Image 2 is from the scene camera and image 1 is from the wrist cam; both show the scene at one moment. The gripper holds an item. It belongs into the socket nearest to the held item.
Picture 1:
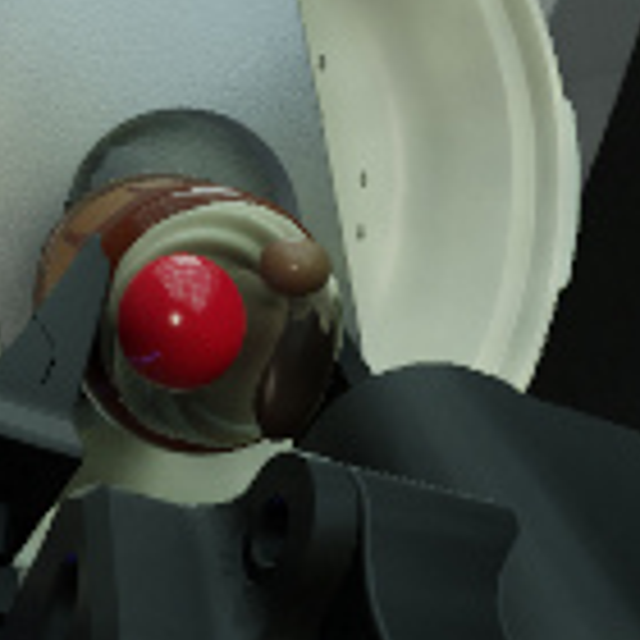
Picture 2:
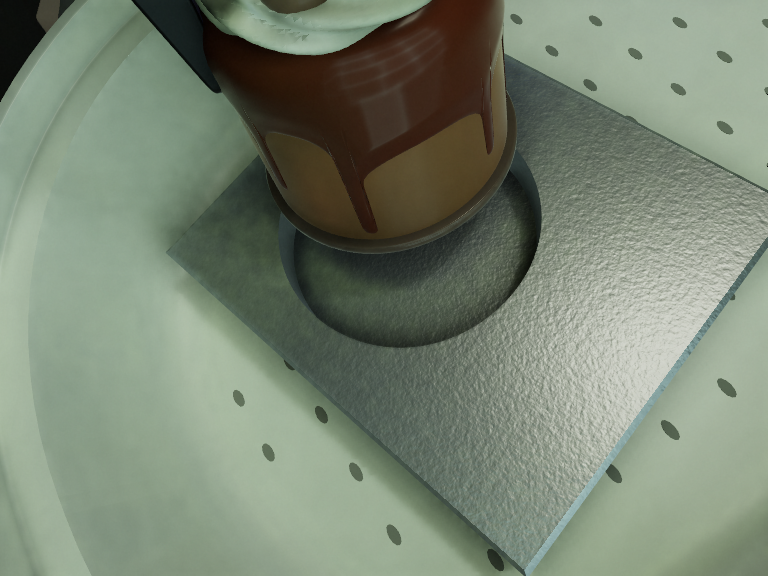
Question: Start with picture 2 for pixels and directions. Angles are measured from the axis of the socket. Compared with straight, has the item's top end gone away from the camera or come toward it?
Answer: Away

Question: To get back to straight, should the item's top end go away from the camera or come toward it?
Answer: Toward

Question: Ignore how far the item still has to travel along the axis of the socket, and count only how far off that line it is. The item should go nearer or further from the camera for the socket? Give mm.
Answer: Nearer, 18.7 mm.

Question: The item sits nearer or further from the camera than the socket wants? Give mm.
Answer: Further, 18.7 mm.

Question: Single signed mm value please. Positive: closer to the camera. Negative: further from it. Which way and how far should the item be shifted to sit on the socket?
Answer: 18.7
